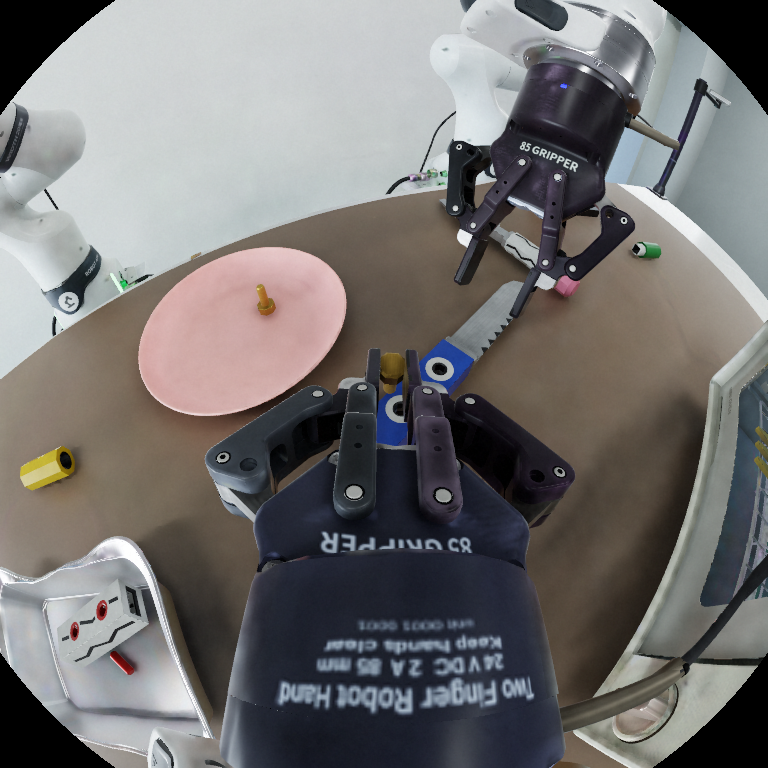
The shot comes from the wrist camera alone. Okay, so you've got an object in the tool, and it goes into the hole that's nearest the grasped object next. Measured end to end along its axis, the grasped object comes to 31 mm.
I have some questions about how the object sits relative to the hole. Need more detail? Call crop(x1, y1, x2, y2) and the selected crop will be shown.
crop(340, 340, 440, 440)
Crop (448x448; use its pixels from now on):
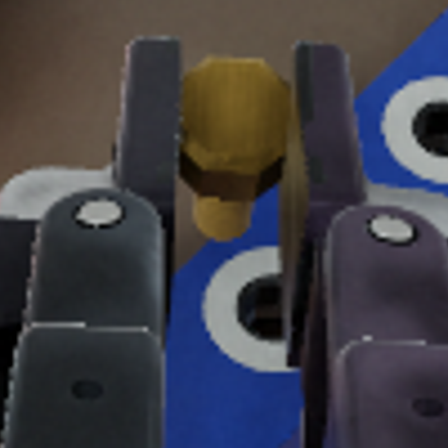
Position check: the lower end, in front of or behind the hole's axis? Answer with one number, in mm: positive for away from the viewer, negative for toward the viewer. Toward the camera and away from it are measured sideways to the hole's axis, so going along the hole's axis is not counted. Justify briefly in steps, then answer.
Lower end at (222, 220), hole at (273, 307)
Gap along the axis ≈ 19.4 mm
Pushed straight in, it lands at (217, 287)
Its miss has a component of 14.5 px away from the viewer
Scale that way ≈ 5.89 px/mm
Offset = 14.5 / 5.89 = 2.5 mm
So: 2.5
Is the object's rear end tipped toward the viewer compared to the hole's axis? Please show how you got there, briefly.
If it were straight, the object would be seen about 31° from end-on
It's seen about 26° from end-on
Its rear end leans 31 - 26 = 5° toward the viewer, so its lower end points away from the viewer
So: yes
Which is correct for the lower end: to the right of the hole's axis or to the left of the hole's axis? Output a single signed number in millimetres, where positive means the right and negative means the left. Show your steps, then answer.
Lower end at (222, 220), hole at (273, 307)
Gap along the axis ≈ 19.4 mm
Pushed straight in, it lands at (217, 287)
Its miss has a component of 57.8 px to the left
Scale that way ≈ 6.69 px/mm
Offset = 57.8 / 6.69 = 8.6 mm
So: -8.6
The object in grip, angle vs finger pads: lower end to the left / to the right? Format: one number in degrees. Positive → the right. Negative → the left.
1
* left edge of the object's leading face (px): (195, 217)
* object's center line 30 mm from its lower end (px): (233, 110)
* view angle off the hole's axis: 28°
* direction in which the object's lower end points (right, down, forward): [-0.03, 0.46, 0.89]
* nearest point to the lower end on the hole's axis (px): (283, 242)
